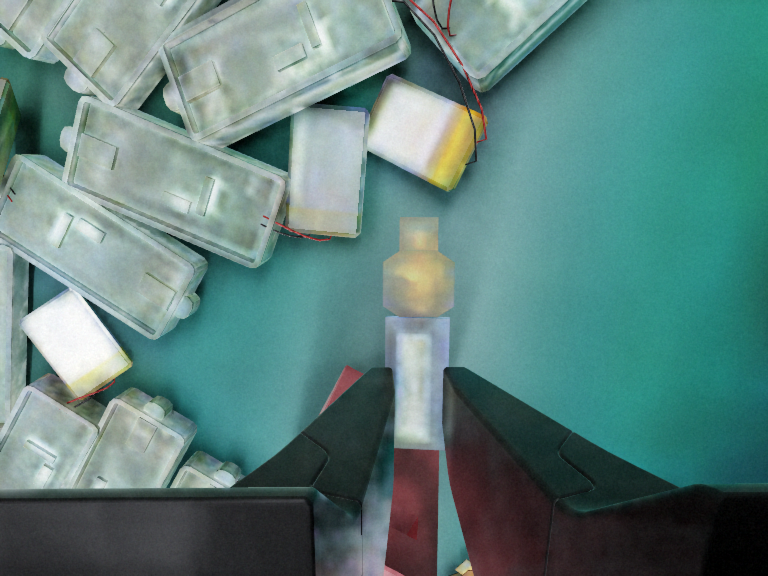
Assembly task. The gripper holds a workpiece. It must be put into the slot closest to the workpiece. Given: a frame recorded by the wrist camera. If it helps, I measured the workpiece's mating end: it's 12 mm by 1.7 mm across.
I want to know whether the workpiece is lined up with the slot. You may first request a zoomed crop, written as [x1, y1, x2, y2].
[250, 186, 640, 576]
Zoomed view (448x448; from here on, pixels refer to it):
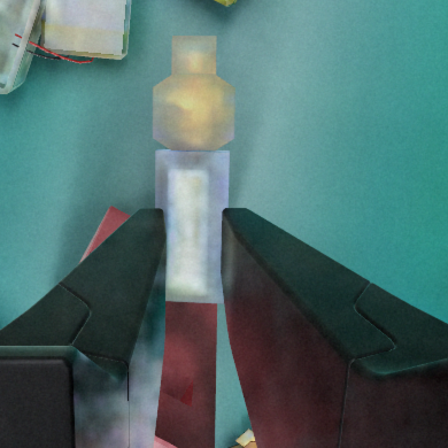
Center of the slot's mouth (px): [147, 369]
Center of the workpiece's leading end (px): [190, 300]
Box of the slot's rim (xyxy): [98, 334, 193, 407]
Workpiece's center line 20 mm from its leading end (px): [191, 184]
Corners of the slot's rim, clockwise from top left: [106, 334], [193, 380], [191, 407], [98, 358]
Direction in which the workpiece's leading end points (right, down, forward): [0.00, 0.99, 0.14]
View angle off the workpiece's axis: 66°
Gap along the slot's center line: 15.2 mm
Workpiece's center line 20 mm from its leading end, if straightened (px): [249, 202]
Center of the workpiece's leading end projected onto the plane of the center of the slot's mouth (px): [148, 370]
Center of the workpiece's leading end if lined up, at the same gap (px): [189, 300]
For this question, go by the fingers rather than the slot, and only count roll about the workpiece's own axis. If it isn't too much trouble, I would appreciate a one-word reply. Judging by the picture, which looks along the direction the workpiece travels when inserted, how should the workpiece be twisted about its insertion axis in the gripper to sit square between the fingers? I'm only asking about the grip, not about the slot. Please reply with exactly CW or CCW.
CCW
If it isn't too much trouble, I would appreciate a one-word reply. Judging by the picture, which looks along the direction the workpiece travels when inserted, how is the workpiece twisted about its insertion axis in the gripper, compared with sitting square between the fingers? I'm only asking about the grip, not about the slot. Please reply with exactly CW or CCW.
CW
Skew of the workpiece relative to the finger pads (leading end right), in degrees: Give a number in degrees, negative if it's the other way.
0
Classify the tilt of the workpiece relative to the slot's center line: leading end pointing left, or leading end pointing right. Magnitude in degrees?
28° right
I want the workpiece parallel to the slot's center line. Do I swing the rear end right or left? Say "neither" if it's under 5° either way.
Right
